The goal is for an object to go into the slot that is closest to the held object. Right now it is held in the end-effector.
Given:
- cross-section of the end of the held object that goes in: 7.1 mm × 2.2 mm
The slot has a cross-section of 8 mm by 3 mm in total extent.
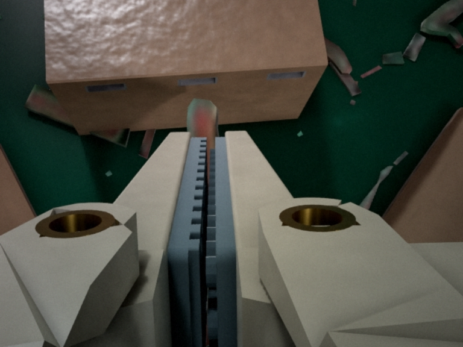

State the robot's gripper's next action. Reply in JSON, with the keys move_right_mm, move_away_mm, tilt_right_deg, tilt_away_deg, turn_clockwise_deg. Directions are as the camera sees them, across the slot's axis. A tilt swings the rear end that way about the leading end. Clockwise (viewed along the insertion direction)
{"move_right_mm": -0.3, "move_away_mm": 2.7, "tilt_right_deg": 1, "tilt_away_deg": -1, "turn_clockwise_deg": 17}
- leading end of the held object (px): x=200, y=98
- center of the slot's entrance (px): x=197, y=81
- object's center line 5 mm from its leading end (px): x=202, y=120
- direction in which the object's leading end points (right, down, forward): [-0.09, -0.97, 0.23]
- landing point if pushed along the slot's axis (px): x=198, y=76
